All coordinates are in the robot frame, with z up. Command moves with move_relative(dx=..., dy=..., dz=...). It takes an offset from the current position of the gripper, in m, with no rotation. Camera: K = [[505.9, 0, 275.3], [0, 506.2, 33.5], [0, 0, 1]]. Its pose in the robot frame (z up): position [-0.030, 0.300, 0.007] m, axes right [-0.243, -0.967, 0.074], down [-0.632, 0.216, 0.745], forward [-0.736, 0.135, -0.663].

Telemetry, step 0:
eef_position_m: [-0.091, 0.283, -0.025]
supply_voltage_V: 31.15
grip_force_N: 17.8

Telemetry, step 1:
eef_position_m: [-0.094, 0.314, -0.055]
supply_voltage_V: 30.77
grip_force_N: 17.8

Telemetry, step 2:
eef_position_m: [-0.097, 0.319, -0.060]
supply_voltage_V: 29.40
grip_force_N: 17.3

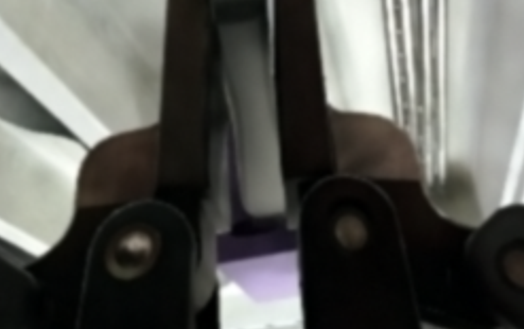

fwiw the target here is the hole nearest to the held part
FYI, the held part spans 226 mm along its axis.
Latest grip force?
17.3 N

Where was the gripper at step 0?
[-0.091, 0.283, -0.025]

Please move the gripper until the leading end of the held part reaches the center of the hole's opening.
move_relative(dx=-0.001, dy=0.007, dz=0.002)
